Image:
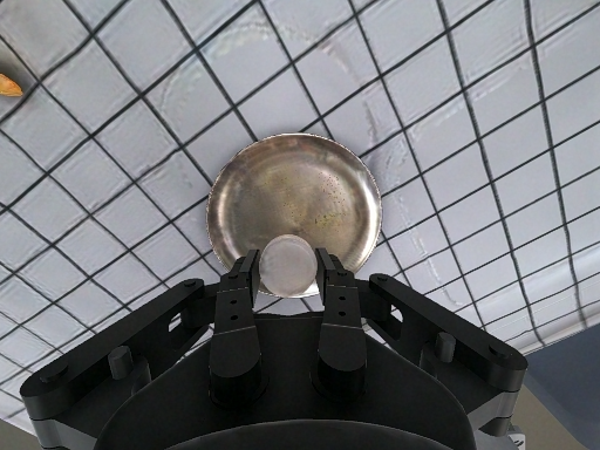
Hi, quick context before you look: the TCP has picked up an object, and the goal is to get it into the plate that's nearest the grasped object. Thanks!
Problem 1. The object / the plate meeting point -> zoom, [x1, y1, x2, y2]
[120, 80, 420, 380]
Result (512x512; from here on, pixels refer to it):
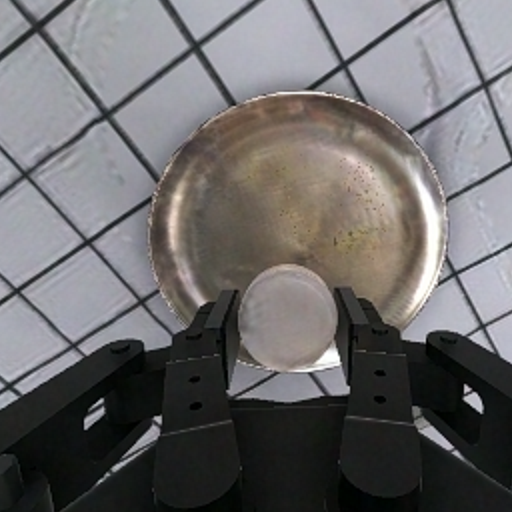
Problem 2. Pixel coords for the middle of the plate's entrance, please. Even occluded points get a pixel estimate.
[303, 251]
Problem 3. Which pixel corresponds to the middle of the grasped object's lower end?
[287, 310]
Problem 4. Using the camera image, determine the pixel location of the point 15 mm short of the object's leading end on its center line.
[287, 320]
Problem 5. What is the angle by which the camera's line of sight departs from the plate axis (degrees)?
22
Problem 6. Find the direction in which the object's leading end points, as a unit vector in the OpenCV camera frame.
[-0.05, -0.10, 0.99]
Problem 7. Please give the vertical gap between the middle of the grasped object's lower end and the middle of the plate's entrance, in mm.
24.1
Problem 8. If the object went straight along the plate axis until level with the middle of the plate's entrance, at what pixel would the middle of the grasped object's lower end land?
[288, 284]
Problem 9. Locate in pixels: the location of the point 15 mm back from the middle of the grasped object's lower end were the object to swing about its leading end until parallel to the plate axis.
[287, 330]
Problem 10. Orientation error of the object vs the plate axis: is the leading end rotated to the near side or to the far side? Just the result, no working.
far side
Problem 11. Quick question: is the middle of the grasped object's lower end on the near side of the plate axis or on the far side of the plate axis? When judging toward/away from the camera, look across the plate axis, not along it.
far side
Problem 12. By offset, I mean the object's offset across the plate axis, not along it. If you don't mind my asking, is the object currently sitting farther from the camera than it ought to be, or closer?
farther
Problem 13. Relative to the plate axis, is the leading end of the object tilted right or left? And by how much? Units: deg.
1° left
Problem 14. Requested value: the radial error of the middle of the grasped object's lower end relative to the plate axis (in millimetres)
18.2
